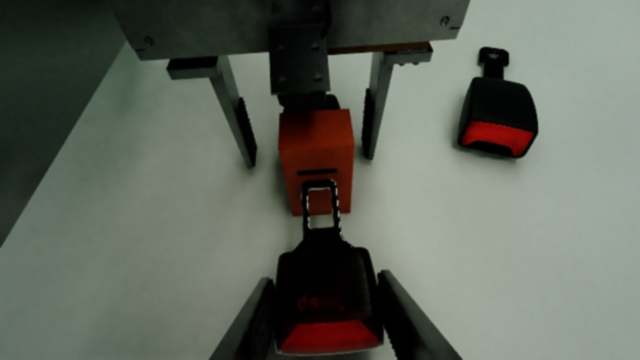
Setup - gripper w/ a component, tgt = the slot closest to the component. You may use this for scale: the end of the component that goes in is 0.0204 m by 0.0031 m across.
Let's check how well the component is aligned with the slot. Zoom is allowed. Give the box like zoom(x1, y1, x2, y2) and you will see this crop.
zoom(210, 130, 400, 320)
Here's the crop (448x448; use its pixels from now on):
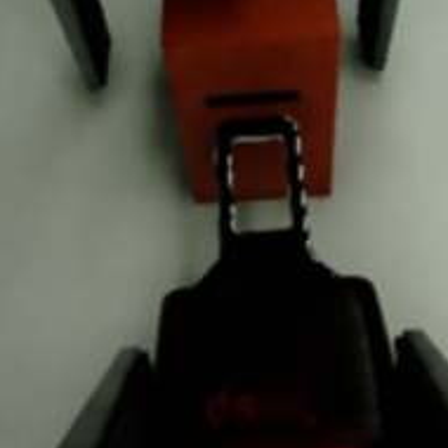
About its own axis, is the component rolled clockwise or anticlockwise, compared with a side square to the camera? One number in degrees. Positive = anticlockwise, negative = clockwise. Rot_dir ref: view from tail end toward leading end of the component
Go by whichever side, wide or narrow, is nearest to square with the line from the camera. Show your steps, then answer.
Across its leading end, its midline runs from (218, 121) to (293, 116)
Square to the camera, that would run from (218, 121) to (293, 116)
So it's rolled about 0°
Answer: 0
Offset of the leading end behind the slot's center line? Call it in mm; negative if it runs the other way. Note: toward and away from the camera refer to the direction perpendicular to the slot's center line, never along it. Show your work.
Leading end at (256, 119), slot at (252, 99)
Gap along the axis ≈ 7.5 mm
Pushed straight in, it lands at (254, 95)
Its miss has a component of 3.9 px toward the viewer
Scale that way ≈ 2.5 px/mm
Offset = 3.9 / 2.5 = 1.6 mm
Answer: -1.6
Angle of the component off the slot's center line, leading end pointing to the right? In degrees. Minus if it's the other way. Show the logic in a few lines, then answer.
Leading end at (256, 119)
50 mm back along its center line: (270, 329)
If it were straight, that would be at (266, 315)
The difference has a component of 3.2 px to the right
At about 4.78 px/mm, that's 3.2 / 4.78 = 0.7 mm
Its tail end leans asin(0.7 / 50) = 1° that way, so its leading end points to the left
Answer: -1
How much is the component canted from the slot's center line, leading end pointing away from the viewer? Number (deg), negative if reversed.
-13
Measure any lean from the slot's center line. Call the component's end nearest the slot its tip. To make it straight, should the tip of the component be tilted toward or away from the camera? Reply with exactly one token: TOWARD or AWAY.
AWAY
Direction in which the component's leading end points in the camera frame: [-0.06, -0.91, 0.41]
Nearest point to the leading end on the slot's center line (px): (253, 123)
